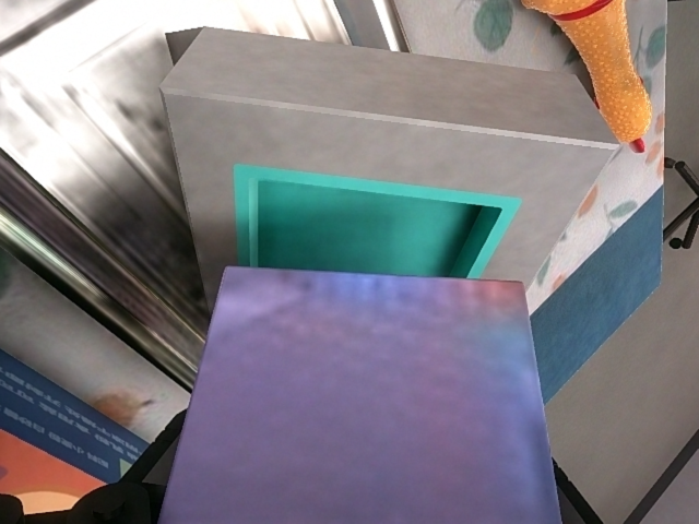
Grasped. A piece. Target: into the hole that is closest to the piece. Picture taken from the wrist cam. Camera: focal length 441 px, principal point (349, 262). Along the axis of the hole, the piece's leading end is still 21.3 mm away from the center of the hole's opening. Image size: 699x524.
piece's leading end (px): (361, 330)
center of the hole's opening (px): (356, 275)
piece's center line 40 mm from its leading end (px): (353, 481)
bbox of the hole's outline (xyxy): [236, 175, 502, 344]
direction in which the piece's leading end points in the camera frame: [0.06, -0.85, 0.52]
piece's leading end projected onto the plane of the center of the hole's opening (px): (364, 275)
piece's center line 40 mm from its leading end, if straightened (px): (354, 474)
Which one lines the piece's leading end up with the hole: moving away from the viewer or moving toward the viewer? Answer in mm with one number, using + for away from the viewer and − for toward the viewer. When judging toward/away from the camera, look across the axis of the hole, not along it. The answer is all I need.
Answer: +0.3
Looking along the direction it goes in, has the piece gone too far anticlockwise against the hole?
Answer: Yes
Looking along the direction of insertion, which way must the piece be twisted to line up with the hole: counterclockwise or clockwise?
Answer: clockwise
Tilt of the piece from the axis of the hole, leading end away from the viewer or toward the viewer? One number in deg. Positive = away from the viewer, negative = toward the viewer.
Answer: -11
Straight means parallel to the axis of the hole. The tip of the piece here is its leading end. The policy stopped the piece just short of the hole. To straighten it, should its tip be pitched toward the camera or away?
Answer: Its tip should be pitched away from the camera.
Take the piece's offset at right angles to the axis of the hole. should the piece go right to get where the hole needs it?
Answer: no
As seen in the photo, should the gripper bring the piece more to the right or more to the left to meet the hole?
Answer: It should bring it more to the left.
